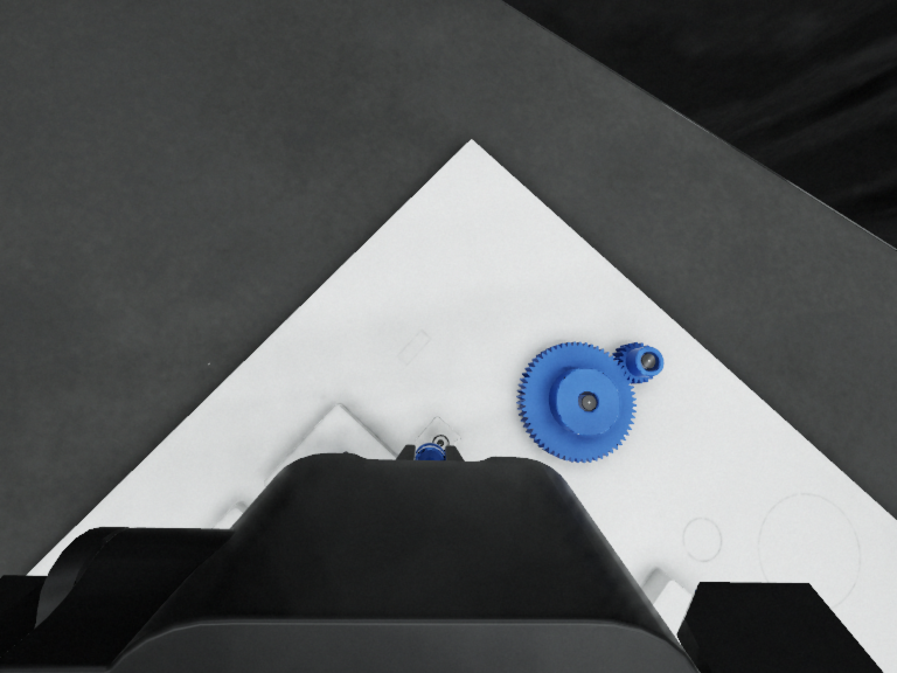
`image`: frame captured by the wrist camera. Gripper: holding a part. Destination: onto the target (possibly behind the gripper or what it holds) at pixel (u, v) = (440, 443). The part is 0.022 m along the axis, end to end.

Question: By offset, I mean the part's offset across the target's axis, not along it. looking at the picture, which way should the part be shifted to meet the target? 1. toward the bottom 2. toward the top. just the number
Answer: 2

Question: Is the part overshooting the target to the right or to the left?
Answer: left

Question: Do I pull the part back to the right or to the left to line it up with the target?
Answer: right

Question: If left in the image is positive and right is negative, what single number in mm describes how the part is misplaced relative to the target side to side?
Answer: +6.0 mm
